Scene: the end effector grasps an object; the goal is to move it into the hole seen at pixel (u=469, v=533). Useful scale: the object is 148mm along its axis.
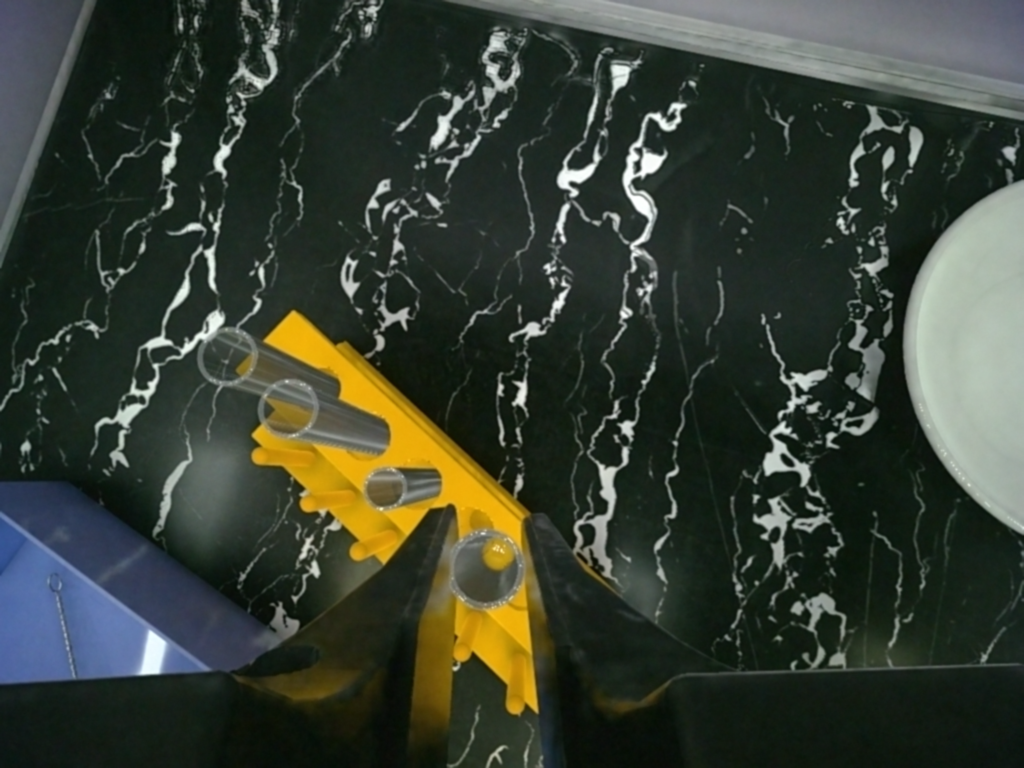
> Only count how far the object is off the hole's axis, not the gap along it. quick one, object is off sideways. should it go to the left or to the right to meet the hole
to the left

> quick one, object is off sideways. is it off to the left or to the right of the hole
to the right

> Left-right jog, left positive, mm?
13.6 mm

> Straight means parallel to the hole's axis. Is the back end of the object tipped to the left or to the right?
right

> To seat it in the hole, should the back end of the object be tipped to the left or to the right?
left

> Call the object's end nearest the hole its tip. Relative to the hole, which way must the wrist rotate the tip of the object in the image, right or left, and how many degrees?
Right, 2 degrees

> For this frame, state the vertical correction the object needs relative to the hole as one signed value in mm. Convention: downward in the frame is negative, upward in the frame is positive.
+6.7 mm

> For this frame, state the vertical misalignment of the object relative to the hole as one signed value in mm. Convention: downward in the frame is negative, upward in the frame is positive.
-6.7 mm

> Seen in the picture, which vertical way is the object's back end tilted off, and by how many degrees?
Up, 6°

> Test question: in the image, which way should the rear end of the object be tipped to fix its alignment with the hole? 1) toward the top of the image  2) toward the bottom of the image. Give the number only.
2
